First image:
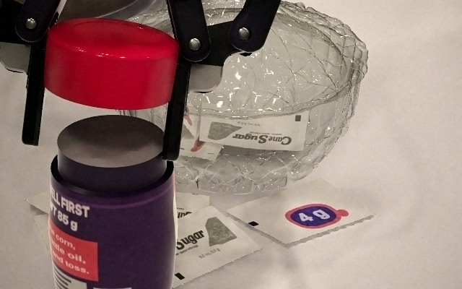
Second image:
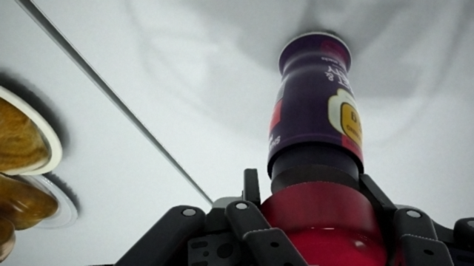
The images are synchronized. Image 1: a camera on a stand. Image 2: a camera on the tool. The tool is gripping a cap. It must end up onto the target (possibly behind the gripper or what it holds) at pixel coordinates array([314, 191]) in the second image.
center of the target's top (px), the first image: [111, 140]
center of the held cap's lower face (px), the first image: [108, 87]
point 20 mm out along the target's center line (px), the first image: [111, 94]
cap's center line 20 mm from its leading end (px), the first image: [113, 37]
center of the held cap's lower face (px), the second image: [312, 222]
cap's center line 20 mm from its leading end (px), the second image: [320, 264]
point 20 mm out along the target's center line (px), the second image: [314, 229]
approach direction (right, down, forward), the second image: [0.15, -0.72, 0.68]
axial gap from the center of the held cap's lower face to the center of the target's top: 19.7 mm
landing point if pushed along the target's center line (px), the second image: [312, 184]
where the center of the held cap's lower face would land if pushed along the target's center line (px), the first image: [108, 133]

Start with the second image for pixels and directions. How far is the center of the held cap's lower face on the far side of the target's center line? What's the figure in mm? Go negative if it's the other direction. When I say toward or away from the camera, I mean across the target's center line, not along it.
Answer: -5.9

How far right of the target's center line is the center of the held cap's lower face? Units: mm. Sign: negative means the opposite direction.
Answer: -0.5

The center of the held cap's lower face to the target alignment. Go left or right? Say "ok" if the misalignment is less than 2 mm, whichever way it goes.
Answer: ok

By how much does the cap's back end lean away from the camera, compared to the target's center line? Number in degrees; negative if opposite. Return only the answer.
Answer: -8

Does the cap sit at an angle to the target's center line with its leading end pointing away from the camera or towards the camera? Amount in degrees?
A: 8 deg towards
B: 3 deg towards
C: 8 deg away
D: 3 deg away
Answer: C

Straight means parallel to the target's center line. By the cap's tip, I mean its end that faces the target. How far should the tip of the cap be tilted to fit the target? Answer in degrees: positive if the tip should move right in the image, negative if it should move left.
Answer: +8°
